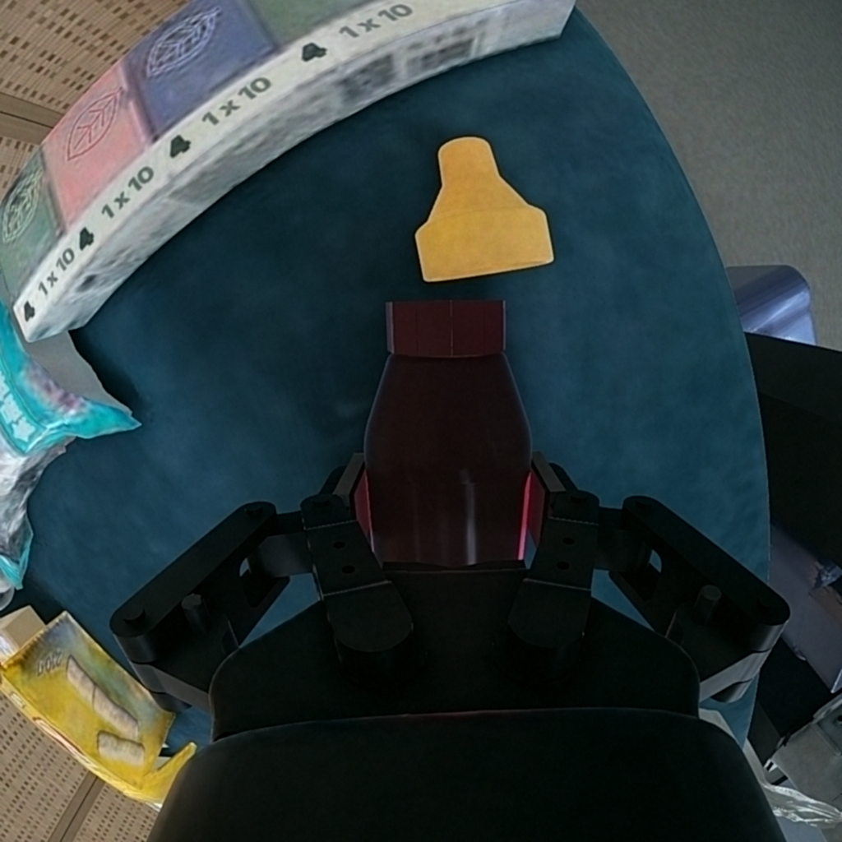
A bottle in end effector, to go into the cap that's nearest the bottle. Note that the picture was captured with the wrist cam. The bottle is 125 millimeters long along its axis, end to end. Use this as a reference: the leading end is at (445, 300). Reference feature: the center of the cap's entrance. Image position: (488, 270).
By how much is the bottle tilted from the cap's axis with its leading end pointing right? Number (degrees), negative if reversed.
+9

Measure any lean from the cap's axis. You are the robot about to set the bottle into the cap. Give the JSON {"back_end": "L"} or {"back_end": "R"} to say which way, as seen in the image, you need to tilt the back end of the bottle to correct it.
{"back_end": "R"}

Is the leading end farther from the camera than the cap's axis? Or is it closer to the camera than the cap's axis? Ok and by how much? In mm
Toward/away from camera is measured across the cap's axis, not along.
Hard to tell from this view: probably between 15.0 mm closer and 3.0 mm farther. I'd look again from closer, or from another side.
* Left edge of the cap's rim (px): (430, 280)
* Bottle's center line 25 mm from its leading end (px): (447, 379)
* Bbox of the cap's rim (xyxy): [432, 261, 547, 280]
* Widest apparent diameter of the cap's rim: 116 px
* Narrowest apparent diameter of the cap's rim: 7 px
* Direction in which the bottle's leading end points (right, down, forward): [-0.03, -0.96, -0.28]
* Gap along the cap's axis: 7.5 mm
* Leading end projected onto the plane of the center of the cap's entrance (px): (441, 277)
